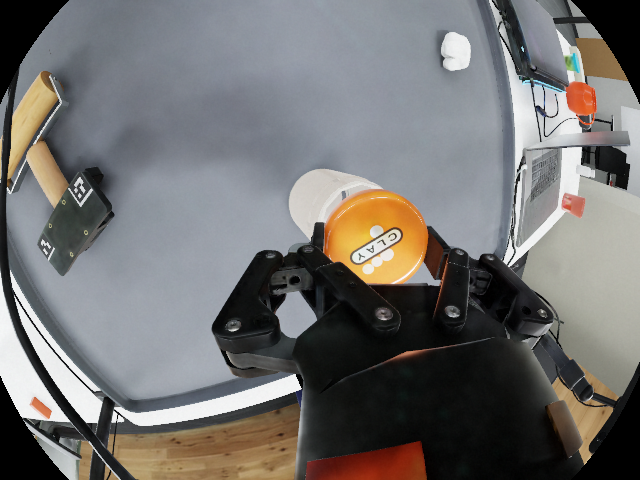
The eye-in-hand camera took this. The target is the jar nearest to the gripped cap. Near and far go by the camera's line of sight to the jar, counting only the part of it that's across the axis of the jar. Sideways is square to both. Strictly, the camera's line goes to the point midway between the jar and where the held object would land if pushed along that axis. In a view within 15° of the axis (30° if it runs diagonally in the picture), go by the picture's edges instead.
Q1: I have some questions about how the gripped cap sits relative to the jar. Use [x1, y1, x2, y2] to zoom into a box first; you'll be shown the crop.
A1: [280, 150, 440, 310]
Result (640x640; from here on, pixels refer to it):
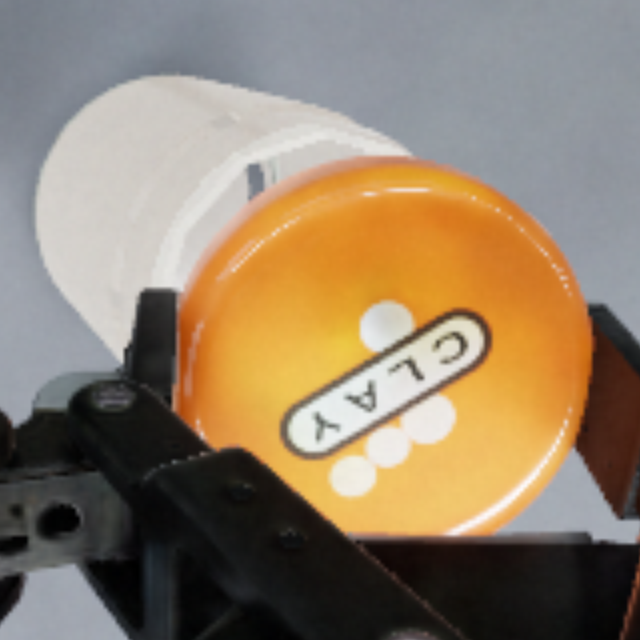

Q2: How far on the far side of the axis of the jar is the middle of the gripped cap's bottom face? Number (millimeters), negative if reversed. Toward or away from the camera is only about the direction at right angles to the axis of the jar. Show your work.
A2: Leading end at [377, 360], jar at [317, 301]
Gap along the axis ≈ 18.9 mm
Pushed straight on, it lands at [325, 325]
Its miss has a component of 19.1 px to the far side
Scale that way ≈ 4.32 px/mm
Offset = 19.1 / 4.32 = 4.4 mm
Final answer: 4.4

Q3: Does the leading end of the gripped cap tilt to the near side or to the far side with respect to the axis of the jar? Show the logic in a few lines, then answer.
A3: Leading end at [377, 360]
10 mm back along its center line: [387, 381]
If it were straight, that would be at [408, 381]
The difference has a component of 14.7 px to the near side
At about 4.53 px/mm, that's 14.7 / 4.53 = 3.2 mm
Its back end leans asin(3.2 / 10) = 19° that way, so its leading end points to the far side
Final answer: Far side
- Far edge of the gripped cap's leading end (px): [517, 469]
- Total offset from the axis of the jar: 5.4 mm
